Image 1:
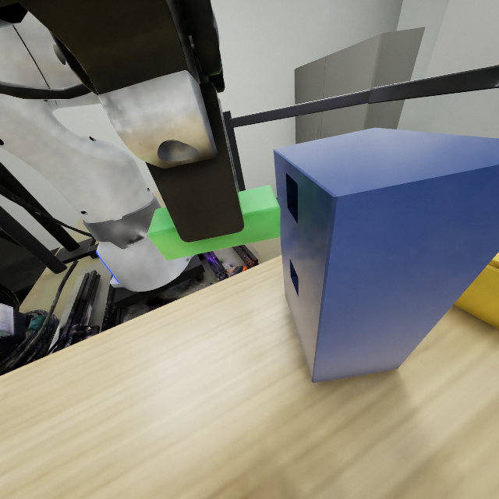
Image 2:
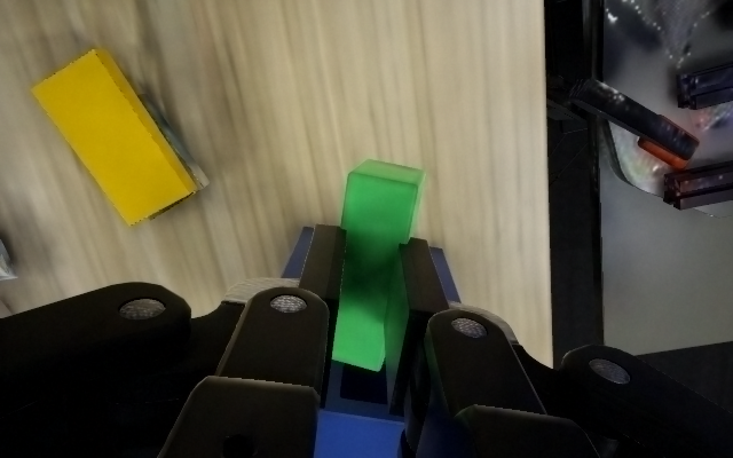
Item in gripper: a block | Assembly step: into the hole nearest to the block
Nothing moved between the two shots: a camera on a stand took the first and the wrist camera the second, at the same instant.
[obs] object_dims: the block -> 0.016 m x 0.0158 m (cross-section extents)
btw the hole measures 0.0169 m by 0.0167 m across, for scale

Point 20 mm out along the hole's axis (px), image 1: x=245, y=207
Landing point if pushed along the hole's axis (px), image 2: x=352, y=373
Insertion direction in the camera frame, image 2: [-0.16, 0.93, 0.34]
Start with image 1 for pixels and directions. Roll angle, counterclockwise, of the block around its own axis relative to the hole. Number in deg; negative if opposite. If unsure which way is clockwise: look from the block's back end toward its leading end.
-13
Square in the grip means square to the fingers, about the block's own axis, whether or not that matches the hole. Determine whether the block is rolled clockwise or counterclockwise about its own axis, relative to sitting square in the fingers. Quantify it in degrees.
Clockwise, 14 degrees
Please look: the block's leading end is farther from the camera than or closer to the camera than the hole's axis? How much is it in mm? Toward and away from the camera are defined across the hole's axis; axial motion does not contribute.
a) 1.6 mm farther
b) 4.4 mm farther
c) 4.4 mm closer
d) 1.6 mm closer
c
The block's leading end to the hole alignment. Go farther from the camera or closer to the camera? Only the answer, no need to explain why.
Farther
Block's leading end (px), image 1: x=276, y=211
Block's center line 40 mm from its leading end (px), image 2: x=382, y=206
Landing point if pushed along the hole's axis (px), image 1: x=295, y=207
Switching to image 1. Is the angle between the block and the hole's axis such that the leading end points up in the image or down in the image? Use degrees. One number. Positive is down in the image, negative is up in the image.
0
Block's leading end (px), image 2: x=356, y=349
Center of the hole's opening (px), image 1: x=291, y=197
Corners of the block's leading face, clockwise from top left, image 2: x=337, y=327, x=391, y=342, x=379, y=374, x=319, y=357
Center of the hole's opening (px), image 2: x=372, y=381
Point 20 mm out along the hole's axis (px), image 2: x=386, y=316
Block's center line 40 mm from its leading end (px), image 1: x=180, y=230
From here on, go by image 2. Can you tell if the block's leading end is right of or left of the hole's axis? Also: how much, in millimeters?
Left, 5.9 mm
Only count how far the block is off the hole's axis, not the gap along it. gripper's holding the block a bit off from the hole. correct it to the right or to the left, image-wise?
to the right
